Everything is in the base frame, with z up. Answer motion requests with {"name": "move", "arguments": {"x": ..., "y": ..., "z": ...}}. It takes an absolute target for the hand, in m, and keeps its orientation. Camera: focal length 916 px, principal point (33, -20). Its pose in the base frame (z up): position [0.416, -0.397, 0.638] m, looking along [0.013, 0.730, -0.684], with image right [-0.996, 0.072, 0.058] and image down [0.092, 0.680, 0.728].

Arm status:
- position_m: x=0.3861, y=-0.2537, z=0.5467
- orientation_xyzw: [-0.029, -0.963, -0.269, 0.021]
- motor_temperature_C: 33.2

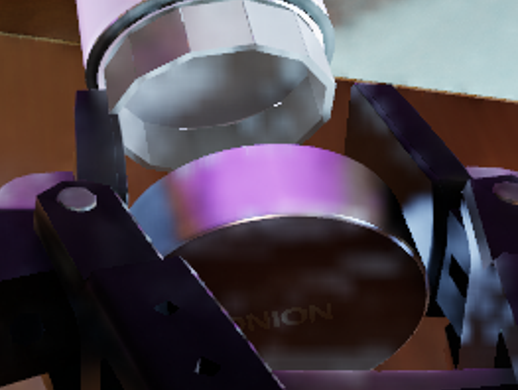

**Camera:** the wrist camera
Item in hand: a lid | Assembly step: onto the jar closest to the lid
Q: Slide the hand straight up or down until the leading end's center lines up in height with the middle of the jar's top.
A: {"name": "move", "arguments": {"x": 0.3861, "y": -0.2537, "z": 0.5256}}

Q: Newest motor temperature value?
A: 33.2 C
